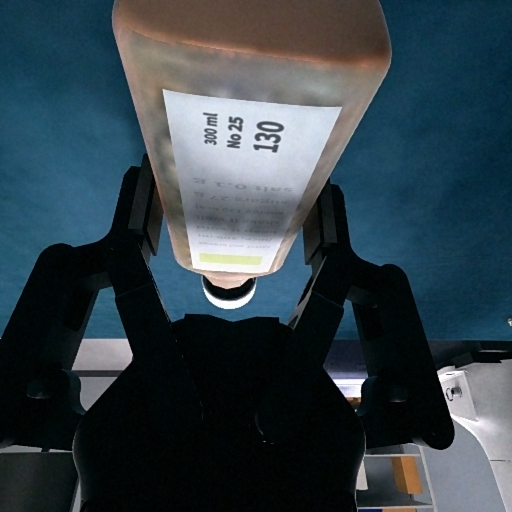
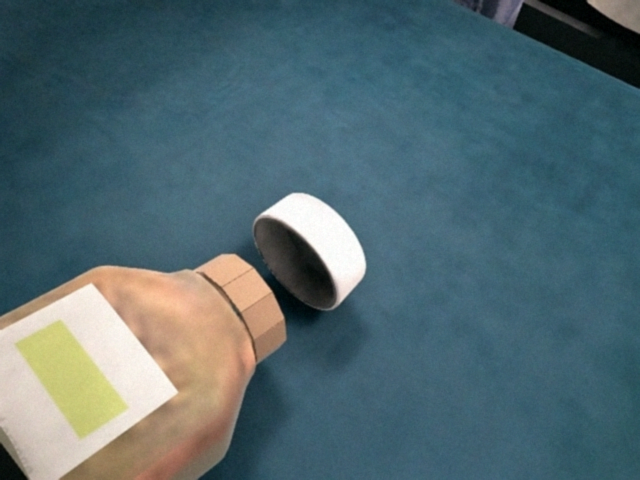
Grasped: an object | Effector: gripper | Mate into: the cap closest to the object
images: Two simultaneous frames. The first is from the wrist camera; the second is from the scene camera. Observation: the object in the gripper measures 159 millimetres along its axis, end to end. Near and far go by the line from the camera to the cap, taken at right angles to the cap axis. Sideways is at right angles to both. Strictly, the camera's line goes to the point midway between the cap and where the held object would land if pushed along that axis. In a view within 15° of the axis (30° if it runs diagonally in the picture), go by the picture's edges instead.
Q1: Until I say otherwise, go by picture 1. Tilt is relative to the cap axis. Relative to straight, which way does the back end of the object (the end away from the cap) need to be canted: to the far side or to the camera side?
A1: Far side
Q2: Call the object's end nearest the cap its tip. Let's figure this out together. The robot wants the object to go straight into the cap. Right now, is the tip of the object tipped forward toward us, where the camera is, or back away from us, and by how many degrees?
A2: Back away from us, 8 degrees.
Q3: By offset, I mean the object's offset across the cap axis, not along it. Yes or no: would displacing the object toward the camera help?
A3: No
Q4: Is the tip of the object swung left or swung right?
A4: It's swung left.
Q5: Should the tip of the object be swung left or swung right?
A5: It should be swung right.
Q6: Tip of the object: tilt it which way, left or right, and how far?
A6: 4° to the right
